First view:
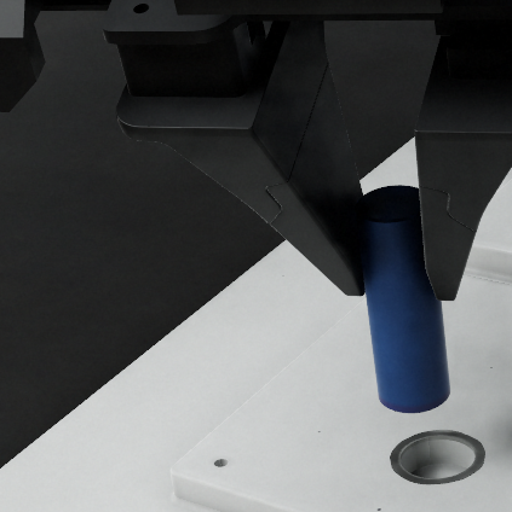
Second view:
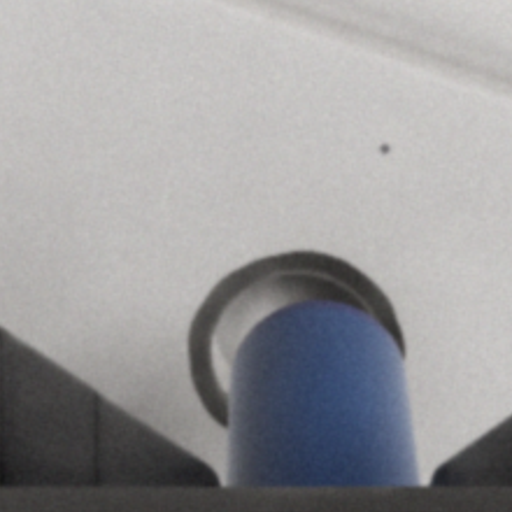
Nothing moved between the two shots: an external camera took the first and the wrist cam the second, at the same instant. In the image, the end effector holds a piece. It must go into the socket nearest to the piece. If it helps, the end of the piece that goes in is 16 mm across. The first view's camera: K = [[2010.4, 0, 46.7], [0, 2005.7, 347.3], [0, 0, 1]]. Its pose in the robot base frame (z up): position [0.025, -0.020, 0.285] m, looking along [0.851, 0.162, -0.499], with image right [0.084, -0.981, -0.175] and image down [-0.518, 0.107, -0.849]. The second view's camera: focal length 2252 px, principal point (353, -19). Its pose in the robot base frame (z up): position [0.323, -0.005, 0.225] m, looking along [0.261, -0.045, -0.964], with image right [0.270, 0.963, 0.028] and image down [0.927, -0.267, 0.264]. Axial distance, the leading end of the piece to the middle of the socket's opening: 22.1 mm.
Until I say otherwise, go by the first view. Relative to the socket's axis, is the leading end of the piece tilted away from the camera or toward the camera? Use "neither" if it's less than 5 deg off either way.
neither
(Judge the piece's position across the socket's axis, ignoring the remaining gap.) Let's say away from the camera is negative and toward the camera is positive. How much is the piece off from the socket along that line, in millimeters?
+7 mm
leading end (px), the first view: (414, 394)
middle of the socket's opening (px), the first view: (437, 457)
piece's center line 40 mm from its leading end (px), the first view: (398, 240)
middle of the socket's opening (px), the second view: (295, 352)
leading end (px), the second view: (318, 380)
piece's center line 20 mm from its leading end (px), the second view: (320, 481)
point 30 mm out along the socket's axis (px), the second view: (296, 496)
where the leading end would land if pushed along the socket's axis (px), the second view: (315, 284)
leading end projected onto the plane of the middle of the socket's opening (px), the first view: (422, 475)
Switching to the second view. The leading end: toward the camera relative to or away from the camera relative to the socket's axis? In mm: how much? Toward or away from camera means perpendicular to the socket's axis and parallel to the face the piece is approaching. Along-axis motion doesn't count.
toward, 7 mm
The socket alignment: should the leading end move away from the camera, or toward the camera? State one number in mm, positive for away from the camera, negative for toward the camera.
7
